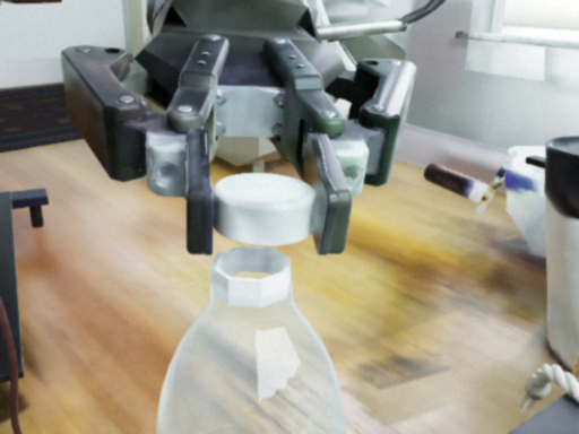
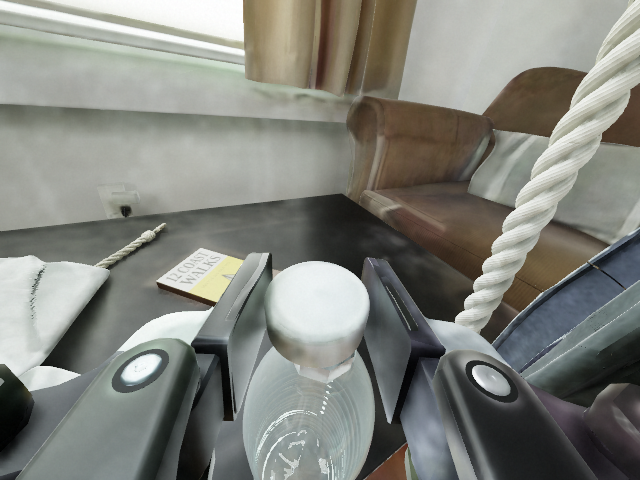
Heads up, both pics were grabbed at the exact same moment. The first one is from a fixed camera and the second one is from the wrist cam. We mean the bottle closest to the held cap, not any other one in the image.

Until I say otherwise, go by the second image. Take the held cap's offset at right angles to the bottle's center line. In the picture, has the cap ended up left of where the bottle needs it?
Yes
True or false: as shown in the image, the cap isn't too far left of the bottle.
False
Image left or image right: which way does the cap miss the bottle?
Image left
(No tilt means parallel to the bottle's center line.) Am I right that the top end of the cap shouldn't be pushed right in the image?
No
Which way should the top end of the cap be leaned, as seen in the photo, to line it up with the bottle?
Right
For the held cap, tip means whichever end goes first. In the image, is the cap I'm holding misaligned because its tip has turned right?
Yes
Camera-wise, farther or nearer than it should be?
Nearer
